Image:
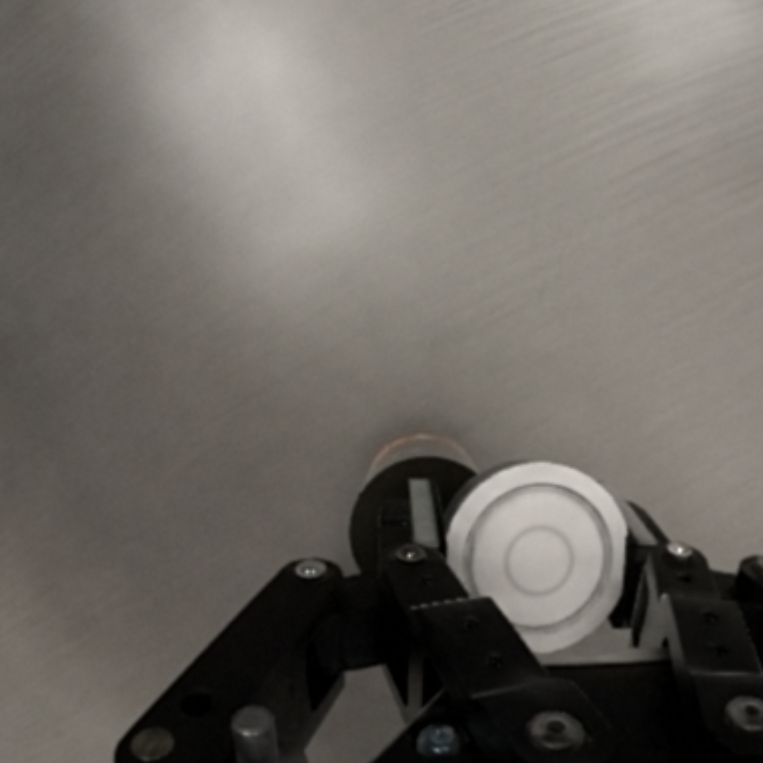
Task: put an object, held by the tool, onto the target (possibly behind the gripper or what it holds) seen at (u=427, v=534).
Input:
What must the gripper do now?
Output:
Tilt the object's tail end 4° left and 4° down in the image, pivoting on its leading end. Move the object 21.4 mm left and 2.0 mm down in the image. Then guide it straight on.
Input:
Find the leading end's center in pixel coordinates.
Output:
(525, 549)
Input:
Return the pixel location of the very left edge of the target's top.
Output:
(348, 534)
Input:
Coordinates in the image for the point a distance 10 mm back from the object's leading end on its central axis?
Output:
(536, 558)
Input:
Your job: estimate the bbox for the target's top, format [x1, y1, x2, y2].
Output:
[349, 456, 504, 607]
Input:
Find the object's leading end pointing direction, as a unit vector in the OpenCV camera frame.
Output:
[-0.07, -0.13, 0.99]
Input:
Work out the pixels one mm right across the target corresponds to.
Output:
3.9
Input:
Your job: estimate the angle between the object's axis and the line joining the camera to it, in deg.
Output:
17
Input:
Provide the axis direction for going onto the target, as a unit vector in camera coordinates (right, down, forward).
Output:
[0.00, -0.19, 0.98]
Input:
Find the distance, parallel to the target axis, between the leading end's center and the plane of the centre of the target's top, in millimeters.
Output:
Hard to tell when looking along the axis: about 12 to 30 mm. A side view would help.
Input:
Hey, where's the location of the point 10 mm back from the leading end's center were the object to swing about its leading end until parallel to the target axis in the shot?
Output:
(532, 561)
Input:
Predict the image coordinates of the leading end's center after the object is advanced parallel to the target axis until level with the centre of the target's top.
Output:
(510, 526)
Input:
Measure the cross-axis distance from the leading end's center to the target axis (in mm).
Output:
21.5
